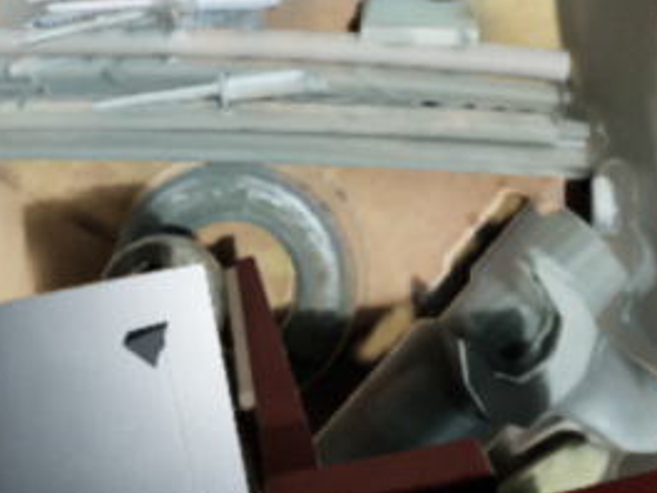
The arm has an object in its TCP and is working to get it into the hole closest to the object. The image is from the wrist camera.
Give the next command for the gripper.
Move the object 9 mm right. Then slide it straight in.

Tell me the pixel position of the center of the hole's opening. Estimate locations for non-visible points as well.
(229, 287)

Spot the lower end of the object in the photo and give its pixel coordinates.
(166, 297)

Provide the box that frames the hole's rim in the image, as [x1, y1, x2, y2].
[150, 206, 310, 368]

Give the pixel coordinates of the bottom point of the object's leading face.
(167, 360)

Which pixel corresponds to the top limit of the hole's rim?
(229, 205)

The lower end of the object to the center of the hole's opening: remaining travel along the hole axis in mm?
Can't tell exactly from nearly end-on: roughly 13 to 33 mm. A side view would settle it.

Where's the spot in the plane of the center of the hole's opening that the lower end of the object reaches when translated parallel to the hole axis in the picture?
(186, 289)
